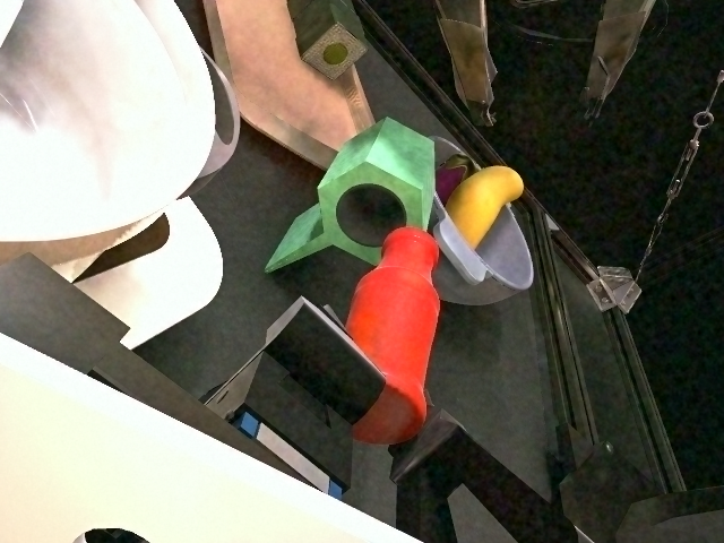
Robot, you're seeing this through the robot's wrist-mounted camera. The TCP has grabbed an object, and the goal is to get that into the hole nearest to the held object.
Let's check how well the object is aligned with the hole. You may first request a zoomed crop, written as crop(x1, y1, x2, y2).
crop(280, 80, 690, 490)
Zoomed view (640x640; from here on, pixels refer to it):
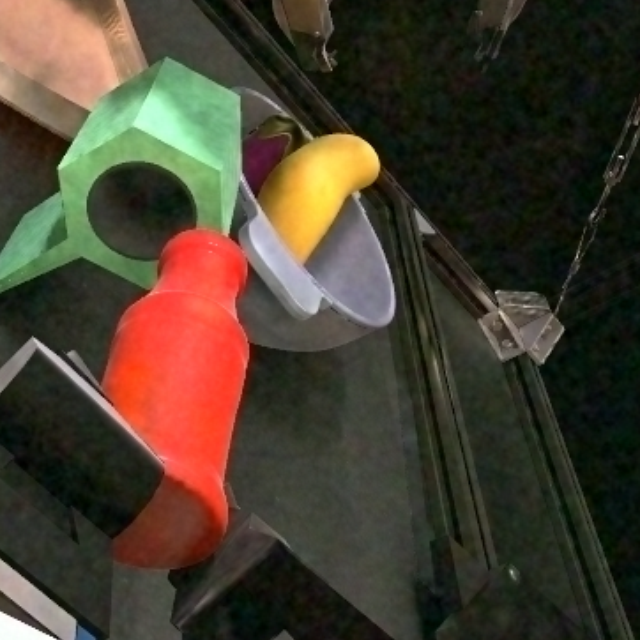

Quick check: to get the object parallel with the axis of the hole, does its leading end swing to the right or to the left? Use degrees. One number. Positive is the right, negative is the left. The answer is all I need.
-1
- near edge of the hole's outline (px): [154, 167]
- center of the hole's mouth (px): [141, 212]

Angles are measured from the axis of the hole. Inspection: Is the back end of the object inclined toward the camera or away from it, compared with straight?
The back end is inclined 6° away from the camera.
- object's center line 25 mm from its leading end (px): [185, 330]
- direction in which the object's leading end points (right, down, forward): [0.23, -0.63, 0.74]
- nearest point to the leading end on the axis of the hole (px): [126, 251]
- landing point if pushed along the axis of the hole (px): [213, 223]
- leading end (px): [204, 262]
